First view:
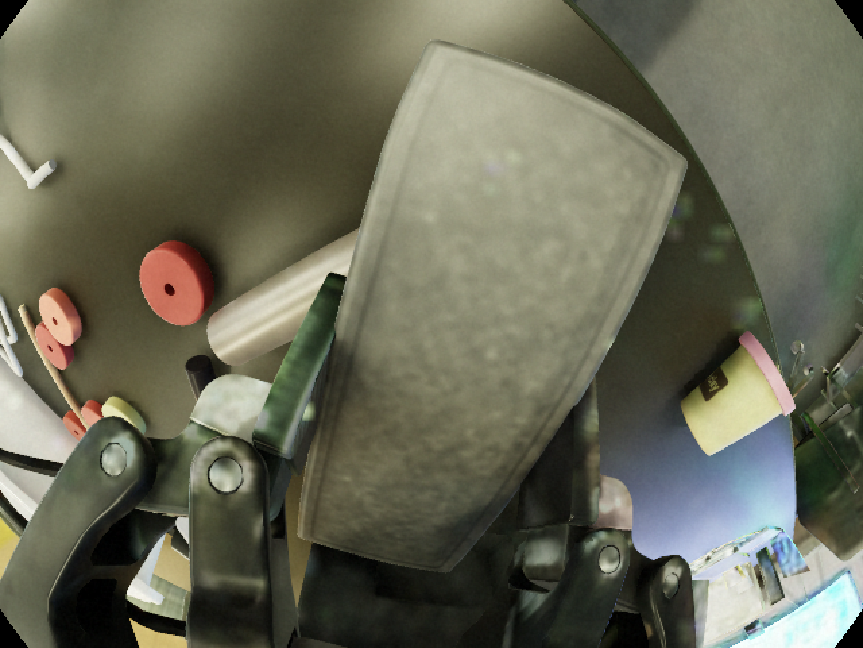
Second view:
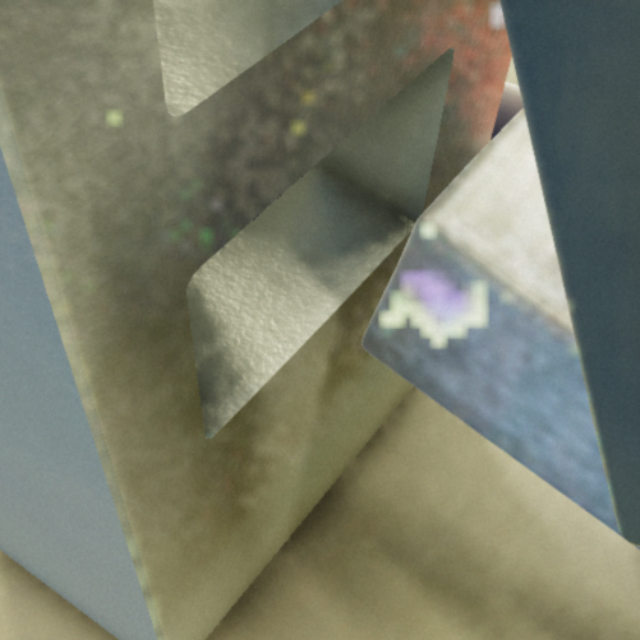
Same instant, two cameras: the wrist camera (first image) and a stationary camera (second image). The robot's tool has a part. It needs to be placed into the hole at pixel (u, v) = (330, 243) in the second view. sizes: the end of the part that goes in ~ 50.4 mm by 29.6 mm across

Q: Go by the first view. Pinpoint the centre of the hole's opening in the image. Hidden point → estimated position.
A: (451, 565)
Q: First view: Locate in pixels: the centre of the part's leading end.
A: (378, 525)
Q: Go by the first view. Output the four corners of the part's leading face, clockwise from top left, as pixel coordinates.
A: (318, 474), (447, 508), (448, 575), (295, 539)
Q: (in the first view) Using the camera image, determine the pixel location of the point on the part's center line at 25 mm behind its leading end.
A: (398, 481)
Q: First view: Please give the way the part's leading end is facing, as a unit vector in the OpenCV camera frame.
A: [-0.33, 0.87, 0.37]
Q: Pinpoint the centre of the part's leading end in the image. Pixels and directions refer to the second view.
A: (466, 194)
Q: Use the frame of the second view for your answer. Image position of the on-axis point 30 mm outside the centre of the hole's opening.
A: (536, 359)
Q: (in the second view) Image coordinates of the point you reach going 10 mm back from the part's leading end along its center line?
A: (521, 231)
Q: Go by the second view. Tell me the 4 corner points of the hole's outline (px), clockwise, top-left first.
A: (184, 279), (456, 40), (421, 220), (204, 447)
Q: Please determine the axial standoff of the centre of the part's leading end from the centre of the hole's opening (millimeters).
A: 5.4
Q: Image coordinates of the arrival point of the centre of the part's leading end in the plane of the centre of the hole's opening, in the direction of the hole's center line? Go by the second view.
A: (435, 178)
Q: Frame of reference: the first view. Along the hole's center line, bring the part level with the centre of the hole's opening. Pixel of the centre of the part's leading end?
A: (374, 530)
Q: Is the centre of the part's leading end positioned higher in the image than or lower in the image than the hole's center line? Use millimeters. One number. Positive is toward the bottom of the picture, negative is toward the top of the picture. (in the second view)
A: -14.6
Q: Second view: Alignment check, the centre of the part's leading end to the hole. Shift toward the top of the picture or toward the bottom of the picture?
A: down
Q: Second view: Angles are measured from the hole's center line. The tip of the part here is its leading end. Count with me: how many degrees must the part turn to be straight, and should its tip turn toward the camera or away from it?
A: 7 degrees, away from the camera.
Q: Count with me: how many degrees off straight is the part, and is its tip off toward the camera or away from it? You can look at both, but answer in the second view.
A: 7 degrees, toward the camera.
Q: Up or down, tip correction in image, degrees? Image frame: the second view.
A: Down 6°
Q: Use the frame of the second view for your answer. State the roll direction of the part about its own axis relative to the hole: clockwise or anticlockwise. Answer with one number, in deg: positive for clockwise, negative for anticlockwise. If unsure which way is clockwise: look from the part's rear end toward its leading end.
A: 2
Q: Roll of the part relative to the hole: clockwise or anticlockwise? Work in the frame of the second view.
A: clockwise
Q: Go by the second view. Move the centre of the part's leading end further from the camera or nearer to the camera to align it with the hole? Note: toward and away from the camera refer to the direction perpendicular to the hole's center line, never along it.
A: nearer
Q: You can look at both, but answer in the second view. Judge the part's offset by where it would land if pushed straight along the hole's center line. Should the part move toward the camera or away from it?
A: toward
